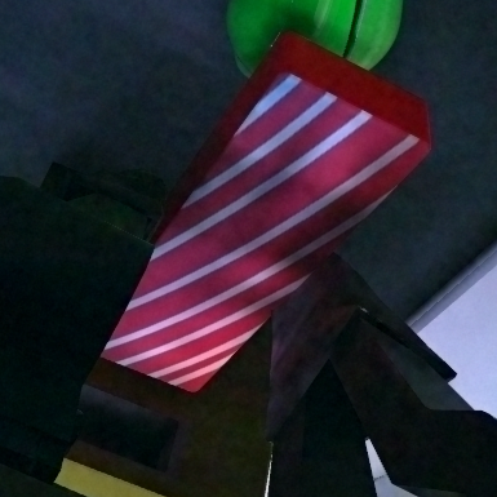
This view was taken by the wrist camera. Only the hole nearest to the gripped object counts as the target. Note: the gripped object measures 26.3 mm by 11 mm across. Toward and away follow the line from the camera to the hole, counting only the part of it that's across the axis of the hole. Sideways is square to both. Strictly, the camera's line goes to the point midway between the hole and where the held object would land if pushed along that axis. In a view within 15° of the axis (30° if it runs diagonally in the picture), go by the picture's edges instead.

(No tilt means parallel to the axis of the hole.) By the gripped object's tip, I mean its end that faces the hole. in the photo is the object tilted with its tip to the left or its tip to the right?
left
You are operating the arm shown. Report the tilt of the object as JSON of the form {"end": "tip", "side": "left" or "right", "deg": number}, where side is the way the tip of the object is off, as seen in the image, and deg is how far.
{"end": "tip", "side": "left", "deg": 8}
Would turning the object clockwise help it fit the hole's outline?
Yes.
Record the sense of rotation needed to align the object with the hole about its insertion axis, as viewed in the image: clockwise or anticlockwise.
clockwise
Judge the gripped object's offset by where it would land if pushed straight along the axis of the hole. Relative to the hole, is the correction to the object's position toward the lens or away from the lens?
Toward the lens
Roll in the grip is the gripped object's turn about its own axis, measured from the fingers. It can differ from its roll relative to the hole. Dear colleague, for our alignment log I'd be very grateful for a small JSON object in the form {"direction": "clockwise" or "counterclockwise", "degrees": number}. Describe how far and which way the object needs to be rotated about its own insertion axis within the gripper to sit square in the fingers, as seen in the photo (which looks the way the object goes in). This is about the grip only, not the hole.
{"direction": "clockwise", "degrees": 6}
